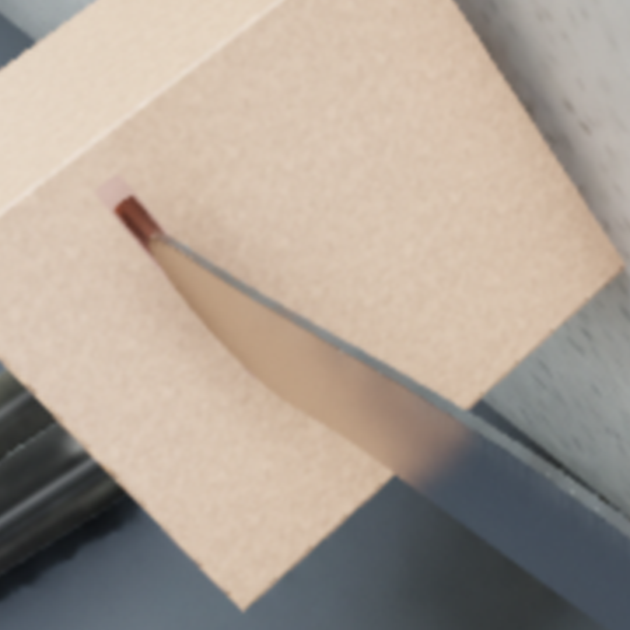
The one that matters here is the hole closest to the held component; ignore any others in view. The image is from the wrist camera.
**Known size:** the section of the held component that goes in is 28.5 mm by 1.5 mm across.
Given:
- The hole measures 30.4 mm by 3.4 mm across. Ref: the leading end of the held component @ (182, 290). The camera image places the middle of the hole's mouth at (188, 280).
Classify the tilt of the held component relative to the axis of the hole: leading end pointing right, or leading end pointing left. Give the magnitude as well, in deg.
right, 1 deg
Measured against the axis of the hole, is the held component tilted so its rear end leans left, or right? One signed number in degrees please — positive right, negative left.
-1
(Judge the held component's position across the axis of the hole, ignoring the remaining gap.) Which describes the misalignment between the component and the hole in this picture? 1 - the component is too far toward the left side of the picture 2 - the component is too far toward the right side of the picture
1
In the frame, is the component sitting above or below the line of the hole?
Below
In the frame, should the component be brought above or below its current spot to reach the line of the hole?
Above
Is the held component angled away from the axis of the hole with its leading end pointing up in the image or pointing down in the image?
down
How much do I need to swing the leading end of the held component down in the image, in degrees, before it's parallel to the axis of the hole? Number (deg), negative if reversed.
-4
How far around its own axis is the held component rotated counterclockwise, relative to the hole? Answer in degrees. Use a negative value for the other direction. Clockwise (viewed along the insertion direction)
-3
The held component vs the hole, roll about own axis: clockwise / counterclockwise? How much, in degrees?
clockwise, 3 deg
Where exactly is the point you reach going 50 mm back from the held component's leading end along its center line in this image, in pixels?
(323, 381)
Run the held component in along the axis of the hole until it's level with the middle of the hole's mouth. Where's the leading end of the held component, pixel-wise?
(181, 290)
